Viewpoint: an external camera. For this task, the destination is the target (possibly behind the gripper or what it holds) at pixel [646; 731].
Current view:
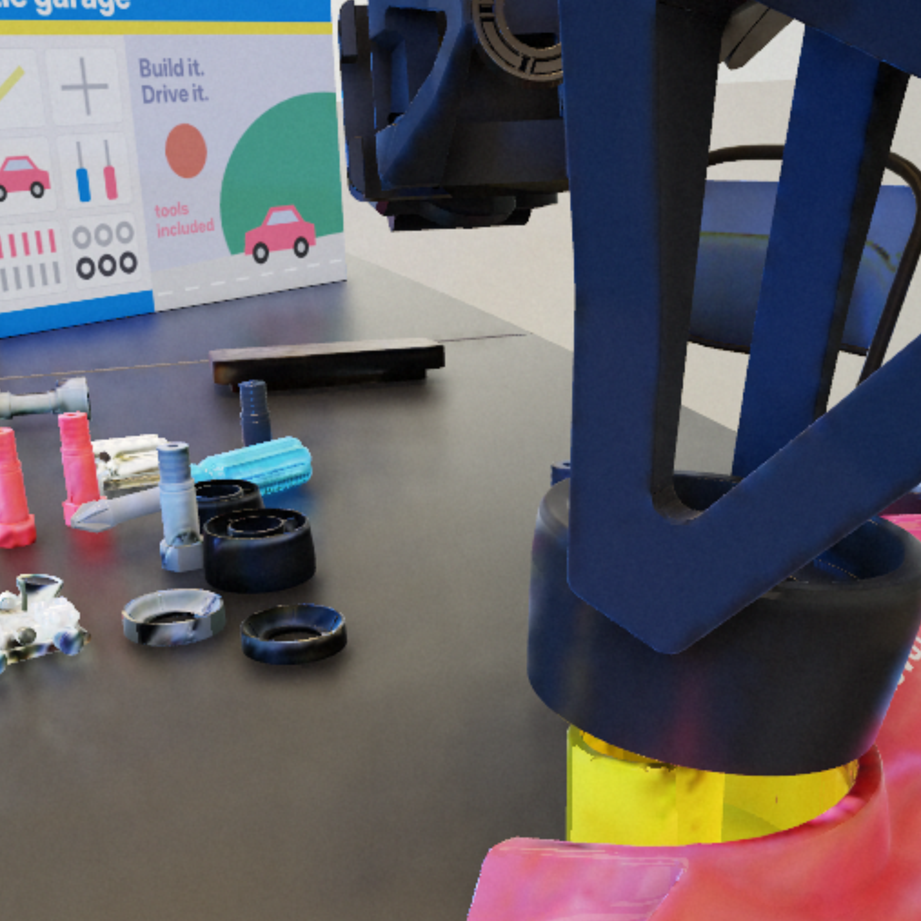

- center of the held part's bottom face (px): (698, 692)
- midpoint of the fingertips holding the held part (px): (705, 568)
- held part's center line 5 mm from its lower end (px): (705, 657)
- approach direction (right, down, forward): [0.05, 0.92, 0.38]
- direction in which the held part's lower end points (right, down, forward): [-0.09, 0.91, 0.40]
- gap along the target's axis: 4.3 mm
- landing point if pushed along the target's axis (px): (696, 723)
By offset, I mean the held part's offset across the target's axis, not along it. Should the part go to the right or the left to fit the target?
It should go to the left.
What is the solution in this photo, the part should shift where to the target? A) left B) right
A
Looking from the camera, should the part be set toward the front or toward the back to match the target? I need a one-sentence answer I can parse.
It should be set toward the front.
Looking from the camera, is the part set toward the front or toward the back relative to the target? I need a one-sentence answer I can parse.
It is set toward the back.
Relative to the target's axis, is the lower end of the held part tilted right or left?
left
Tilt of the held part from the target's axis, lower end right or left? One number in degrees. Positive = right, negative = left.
-8
